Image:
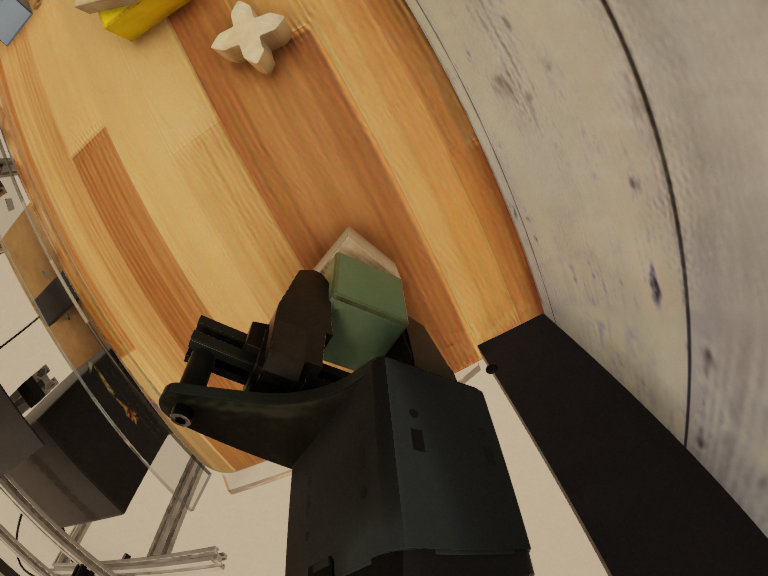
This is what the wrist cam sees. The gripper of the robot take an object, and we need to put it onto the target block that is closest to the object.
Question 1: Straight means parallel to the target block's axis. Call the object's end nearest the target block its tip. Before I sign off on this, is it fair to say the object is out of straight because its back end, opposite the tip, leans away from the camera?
Yes
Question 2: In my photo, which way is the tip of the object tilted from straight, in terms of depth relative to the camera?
Toward the camera
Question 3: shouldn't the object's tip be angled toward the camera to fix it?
no
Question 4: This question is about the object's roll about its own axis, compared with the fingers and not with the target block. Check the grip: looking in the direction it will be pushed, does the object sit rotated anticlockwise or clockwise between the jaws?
It sits rotated anticlockwise between the jaws.
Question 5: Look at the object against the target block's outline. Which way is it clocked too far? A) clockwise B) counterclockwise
B
